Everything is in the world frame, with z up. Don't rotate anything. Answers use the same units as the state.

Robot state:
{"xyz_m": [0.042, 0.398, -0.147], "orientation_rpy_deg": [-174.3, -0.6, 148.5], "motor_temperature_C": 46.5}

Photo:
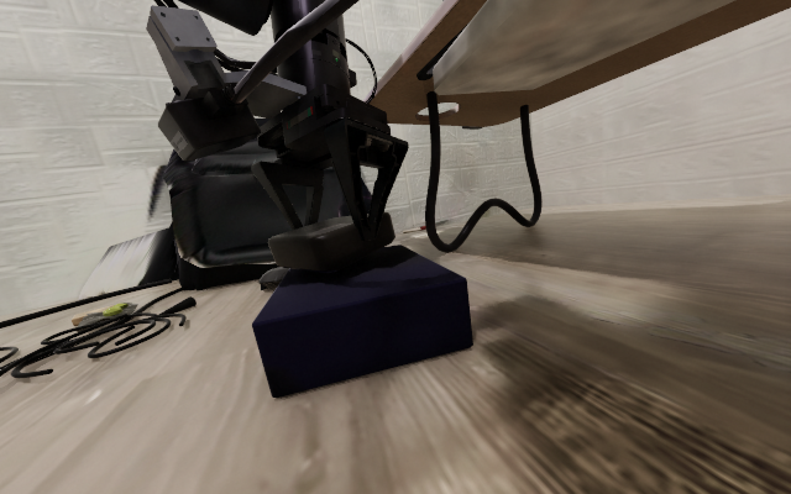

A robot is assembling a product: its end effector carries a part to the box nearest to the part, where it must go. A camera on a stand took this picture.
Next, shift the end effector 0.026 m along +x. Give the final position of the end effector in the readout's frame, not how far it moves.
[0.068, 0.398, -0.147]
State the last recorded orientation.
[-174.3, -0.6, 148.5]
